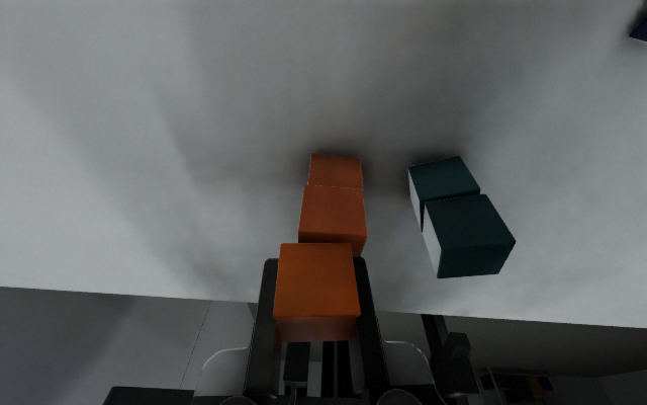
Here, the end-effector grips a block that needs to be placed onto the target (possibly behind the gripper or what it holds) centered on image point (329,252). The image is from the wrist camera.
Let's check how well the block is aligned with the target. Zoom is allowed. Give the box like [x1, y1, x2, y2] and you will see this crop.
[200, 190, 380, 370]
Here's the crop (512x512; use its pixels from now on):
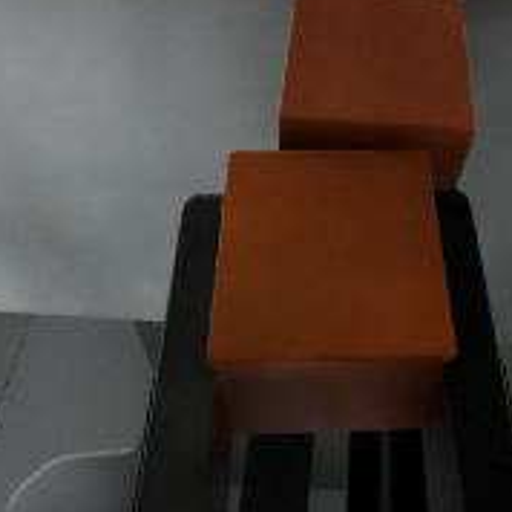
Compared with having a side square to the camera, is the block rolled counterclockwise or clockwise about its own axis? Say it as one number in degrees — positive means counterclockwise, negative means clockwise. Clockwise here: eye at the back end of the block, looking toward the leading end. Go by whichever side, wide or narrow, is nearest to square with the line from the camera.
-2.9
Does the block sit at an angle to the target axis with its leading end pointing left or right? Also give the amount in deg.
4.7 degrees left
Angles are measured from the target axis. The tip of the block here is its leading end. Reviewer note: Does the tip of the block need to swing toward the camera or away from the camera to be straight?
The tip needs to swing 1.6° toward the camera.
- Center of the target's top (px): (369, 177)
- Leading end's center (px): (325, 201)
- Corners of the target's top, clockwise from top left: (276, 115), (479, 129), (444, 228), (278, 217)
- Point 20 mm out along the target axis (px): (366, 323)
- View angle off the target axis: 58.1 degrees
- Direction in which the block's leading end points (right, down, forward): [-0.05, -0.70, 0.71]
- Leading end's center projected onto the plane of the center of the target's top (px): (327, 185)
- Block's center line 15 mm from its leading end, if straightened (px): (318, 309)
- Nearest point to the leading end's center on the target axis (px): (368, 194)
